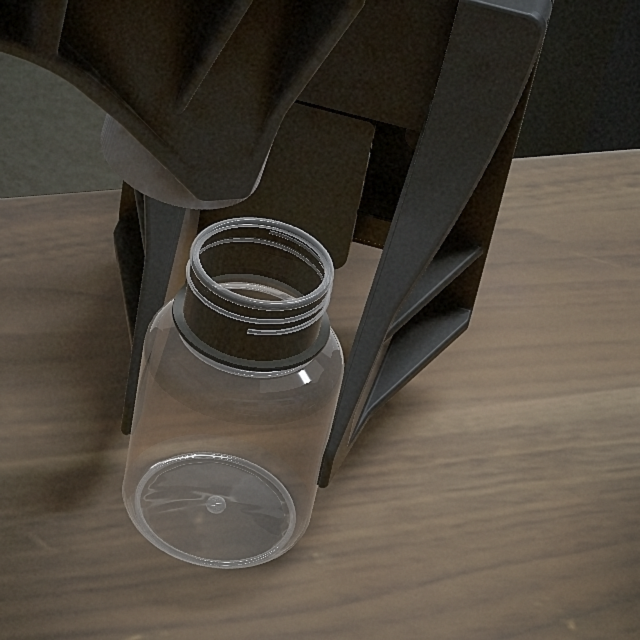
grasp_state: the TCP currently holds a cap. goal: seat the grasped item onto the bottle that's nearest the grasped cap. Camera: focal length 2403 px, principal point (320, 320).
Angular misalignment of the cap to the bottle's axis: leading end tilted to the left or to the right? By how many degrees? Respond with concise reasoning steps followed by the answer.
Leading end at (181, 155)
10 mm back along its center line: (192, 120)
If it were straight, that would be at (187, 118)
The difference has a component of 5.0 px to the right
At about 4.52 px/mm, that's 5.0 / 4.52 = 1.1 mm
Its rear end leans asin(1.1 / 10) = 6° that way, so its leading end points to the left
Final answer: left, 6°
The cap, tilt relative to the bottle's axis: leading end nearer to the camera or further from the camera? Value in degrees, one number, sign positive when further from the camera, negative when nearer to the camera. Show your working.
If it were straight, the cap would be seen about 56° from end-on
It's seen about 54° from end-on
Its rear end leans 56 - 54 = 2° nearer to the camera, so its leading end points further from the camera
Final answer: 2
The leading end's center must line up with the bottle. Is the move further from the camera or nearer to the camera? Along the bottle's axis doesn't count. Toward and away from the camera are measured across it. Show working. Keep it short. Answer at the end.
Leading end at (181, 155), bottle at (262, 259)
Gap along the axis ≈ 15.8 mm
Pushed straight on, it lands at (172, 211)
Its miss has a component of 29.8 px further from the camera
Scale that way ≈ 2.58 px/mm
Offset = 29.8 / 2.58 = 11.6 mm
Final answer: nearer
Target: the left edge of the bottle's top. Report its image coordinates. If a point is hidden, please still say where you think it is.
(190, 245)
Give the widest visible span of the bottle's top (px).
146 px
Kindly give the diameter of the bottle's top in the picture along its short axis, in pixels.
86 px
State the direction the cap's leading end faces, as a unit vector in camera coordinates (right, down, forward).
[-0.28, 0.73, 0.63]
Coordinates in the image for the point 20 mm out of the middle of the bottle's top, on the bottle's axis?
(277, 186)
